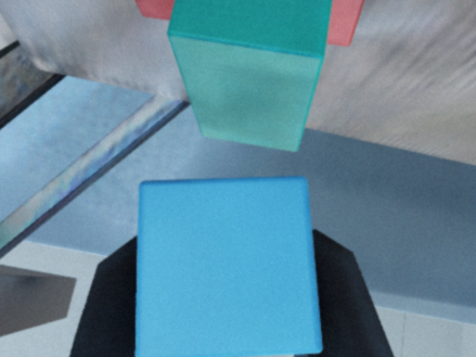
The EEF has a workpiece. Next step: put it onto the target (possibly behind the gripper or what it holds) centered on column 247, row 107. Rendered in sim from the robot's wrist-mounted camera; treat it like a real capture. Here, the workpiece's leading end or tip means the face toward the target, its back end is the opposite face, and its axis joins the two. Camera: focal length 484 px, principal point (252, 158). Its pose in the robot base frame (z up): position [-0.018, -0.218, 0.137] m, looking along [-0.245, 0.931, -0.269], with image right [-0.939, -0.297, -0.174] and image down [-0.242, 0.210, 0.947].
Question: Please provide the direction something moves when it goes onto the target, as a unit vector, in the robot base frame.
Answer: [0.00, 0.00, -1.00]

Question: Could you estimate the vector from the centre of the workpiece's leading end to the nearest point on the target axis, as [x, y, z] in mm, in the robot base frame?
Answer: [-0.2, 0.2, 0.0]

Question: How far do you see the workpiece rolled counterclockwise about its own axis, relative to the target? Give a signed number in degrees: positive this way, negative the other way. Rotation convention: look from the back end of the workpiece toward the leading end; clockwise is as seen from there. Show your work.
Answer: Across its leading end, its midline runs from (163, 213) to (289, 209)
Matched to the target, that would run from (163, 214) to (289, 208)
So it's rolled about 2° clockwise
Answer: -2

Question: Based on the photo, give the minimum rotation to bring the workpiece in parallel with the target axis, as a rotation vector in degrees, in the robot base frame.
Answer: [-5, 11, 0]

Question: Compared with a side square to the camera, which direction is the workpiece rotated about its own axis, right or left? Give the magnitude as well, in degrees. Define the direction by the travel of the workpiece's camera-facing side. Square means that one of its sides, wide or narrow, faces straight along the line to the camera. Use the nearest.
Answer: Left, 1°

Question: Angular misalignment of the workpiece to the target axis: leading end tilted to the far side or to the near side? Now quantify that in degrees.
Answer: Far side, 2°

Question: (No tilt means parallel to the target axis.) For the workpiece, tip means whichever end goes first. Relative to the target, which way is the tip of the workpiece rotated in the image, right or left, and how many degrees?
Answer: Left, 12 degrees

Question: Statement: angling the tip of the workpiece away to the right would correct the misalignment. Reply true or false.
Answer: true

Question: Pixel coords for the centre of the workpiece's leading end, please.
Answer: (226, 211)

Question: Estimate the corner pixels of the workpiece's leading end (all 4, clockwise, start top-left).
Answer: (137, 179), (308, 173), (277, 230), (178, 233)

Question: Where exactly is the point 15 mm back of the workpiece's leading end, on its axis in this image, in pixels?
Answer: (228, 280)

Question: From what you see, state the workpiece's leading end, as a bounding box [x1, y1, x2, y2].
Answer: [137, 173, 308, 233]

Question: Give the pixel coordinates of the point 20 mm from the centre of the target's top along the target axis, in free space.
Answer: (231, 188)

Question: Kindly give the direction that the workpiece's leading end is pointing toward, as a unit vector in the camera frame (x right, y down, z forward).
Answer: [-0.04, -0.95, 0.30]

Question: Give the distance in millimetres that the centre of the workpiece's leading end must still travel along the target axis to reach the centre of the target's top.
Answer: 25.5 mm

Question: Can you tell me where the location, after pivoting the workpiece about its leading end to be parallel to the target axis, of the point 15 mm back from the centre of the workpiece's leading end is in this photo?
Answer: (213, 279)

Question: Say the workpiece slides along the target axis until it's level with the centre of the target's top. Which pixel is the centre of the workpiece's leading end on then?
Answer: (246, 107)
